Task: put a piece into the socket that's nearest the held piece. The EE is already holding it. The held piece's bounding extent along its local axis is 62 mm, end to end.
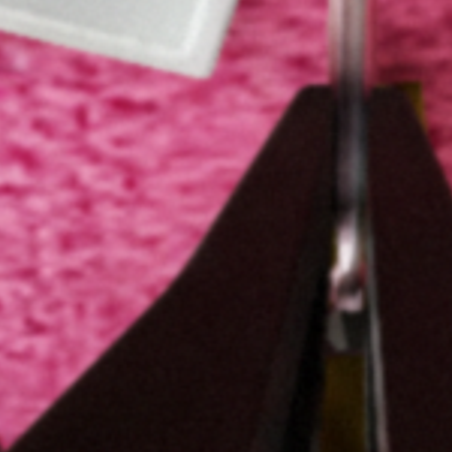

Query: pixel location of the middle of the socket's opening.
(351, 325)

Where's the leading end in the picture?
(350, 300)

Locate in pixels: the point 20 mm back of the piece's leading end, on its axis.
(351, 120)

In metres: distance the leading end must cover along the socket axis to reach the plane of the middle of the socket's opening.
0.0032 m

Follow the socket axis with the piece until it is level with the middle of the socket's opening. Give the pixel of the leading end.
(354, 321)

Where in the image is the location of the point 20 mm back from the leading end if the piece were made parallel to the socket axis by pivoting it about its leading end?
(322, 158)

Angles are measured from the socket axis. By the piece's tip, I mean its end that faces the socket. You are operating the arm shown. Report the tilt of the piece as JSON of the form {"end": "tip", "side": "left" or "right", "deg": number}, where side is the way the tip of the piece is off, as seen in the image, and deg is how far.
{"end": "tip", "side": "left", "deg": 10}

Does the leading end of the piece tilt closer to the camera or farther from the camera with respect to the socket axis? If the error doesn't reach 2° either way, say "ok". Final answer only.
closer
